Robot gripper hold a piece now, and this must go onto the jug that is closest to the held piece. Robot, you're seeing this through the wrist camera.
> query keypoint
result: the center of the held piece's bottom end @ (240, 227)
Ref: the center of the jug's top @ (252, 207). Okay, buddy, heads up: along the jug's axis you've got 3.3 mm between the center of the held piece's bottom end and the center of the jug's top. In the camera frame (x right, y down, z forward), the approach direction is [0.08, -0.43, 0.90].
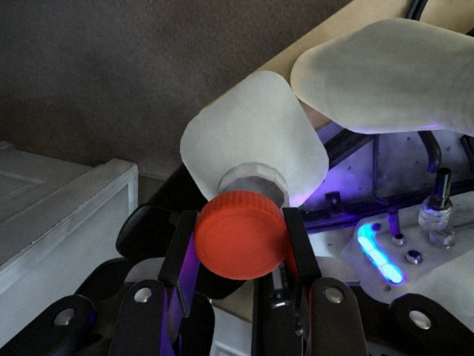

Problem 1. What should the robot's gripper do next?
Swing the piece's back end 3° left, pivoting on its leading end. Shift the piece 5 mm right and 9 mm toward the camera. Then guide it straight on.

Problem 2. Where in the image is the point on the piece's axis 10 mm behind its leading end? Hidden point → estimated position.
(240, 241)

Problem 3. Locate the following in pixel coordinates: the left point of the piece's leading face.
(197, 224)

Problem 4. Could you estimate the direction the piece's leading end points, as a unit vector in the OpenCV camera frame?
[0.03, -0.41, 0.91]

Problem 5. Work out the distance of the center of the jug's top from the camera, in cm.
10.2 cm

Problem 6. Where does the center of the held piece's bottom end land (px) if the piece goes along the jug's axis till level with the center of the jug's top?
(241, 222)

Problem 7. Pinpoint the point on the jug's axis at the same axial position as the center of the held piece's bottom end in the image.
(252, 211)

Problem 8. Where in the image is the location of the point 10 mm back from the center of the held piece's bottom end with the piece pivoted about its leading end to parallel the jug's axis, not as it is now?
(239, 241)
